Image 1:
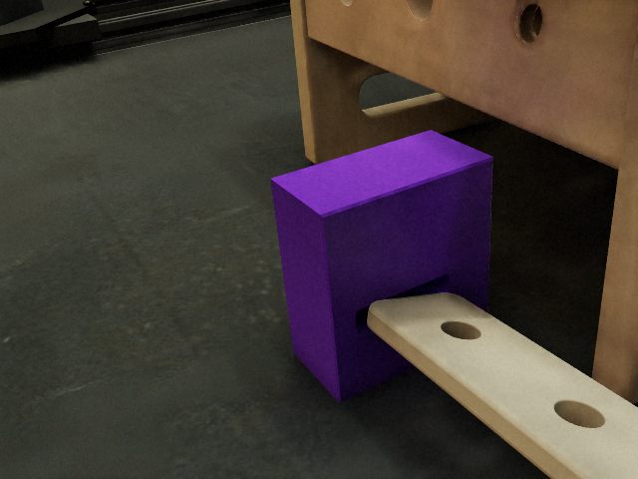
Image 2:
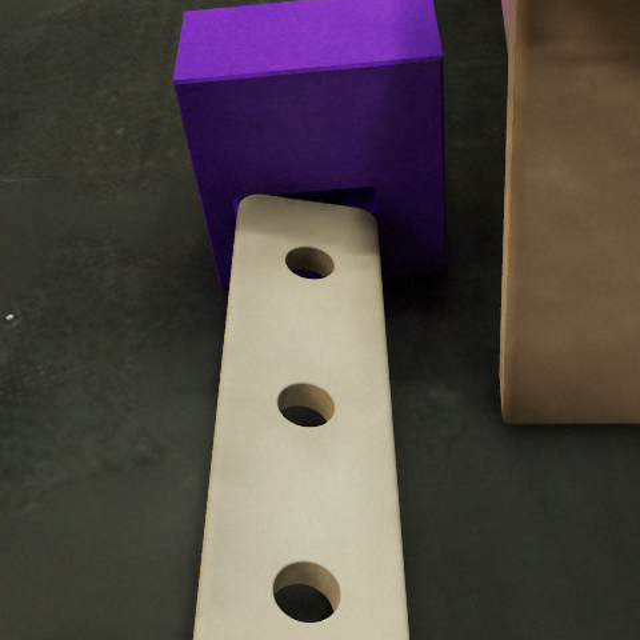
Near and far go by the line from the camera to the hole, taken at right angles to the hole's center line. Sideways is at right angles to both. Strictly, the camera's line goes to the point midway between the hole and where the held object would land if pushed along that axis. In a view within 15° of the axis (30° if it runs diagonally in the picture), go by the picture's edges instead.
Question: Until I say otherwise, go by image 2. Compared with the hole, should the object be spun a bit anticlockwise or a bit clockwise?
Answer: anticlockwise
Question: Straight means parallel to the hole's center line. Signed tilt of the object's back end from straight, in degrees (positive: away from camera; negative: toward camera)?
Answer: -3°
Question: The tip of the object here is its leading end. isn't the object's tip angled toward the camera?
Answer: no
